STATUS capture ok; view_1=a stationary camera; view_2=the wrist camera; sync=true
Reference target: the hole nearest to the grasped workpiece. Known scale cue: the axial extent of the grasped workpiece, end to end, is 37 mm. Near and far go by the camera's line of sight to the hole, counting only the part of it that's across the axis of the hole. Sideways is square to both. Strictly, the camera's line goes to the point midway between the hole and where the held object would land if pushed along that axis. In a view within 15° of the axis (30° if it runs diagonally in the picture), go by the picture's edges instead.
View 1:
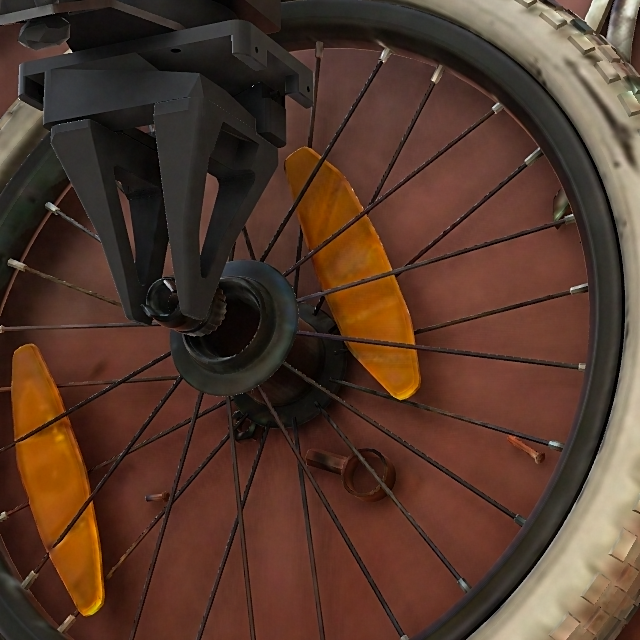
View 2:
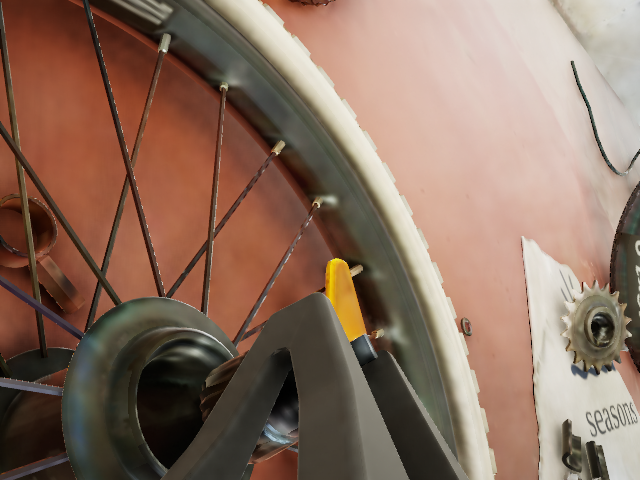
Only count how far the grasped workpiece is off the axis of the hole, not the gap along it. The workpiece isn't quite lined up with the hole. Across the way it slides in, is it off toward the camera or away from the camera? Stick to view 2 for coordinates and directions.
away
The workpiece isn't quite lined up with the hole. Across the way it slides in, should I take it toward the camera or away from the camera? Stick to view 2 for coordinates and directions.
toward
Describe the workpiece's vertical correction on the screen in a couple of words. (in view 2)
Move it up
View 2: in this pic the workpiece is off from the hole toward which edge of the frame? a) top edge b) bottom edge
b
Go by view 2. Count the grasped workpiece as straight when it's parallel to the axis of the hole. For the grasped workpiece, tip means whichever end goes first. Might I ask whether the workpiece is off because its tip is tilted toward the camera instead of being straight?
Yes
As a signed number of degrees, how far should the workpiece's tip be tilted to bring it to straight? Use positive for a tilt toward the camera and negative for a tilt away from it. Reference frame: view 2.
-8.8°
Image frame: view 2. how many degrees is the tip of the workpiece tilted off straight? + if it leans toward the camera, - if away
+8.8°
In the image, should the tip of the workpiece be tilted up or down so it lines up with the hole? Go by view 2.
up
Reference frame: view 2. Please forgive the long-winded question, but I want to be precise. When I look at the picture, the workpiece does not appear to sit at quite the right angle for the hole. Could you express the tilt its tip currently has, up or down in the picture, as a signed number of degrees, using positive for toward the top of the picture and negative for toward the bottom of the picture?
-11.2°
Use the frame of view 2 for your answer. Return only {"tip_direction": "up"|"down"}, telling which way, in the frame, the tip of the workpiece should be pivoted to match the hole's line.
{"tip_direction": "up"}
